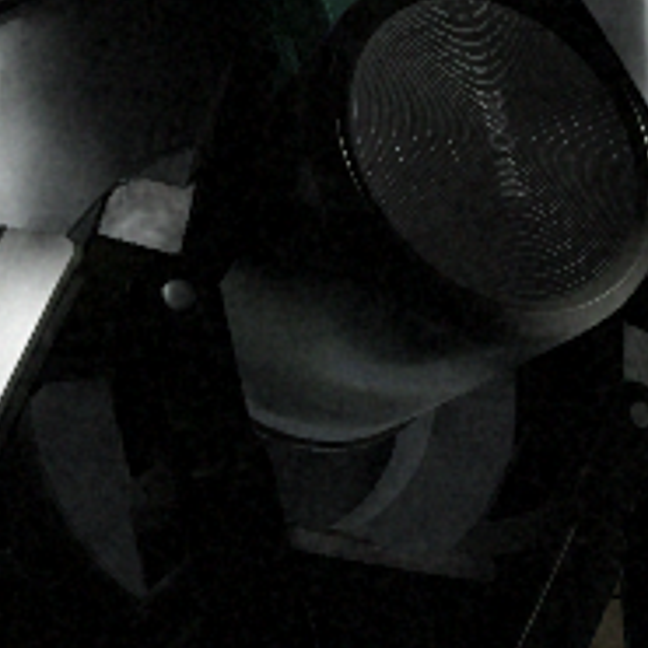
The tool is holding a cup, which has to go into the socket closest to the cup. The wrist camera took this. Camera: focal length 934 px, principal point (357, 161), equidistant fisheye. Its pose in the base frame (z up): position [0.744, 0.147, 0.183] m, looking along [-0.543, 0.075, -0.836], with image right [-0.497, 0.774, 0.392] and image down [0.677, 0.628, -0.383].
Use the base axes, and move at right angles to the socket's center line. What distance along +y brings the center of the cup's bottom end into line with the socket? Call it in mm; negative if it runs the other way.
+7.7

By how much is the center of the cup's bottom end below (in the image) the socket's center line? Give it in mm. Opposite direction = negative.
-15.4

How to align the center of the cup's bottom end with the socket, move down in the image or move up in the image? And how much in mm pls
down, 15.4 mm

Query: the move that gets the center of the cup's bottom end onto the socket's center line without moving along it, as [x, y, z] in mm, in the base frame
[13.4, 7.7, 0.0]

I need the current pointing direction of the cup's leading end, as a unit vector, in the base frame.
[0.03, 0.02, -1.00]

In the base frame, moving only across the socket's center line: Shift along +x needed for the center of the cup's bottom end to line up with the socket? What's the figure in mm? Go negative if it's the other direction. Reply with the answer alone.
+13.4
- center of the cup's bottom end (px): (319, 290)
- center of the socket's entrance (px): (291, 379)
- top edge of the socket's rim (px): (294, 227)
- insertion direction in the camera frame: [-0.39, 0.38, 0.84]
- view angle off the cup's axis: 27.8°
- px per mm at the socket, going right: 4.6
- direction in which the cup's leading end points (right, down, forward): [-0.40, 0.41, 0.82]
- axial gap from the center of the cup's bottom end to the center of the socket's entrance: 13.8 mm
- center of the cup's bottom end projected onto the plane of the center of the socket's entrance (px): (296, 308)
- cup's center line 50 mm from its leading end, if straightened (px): (438, 202)
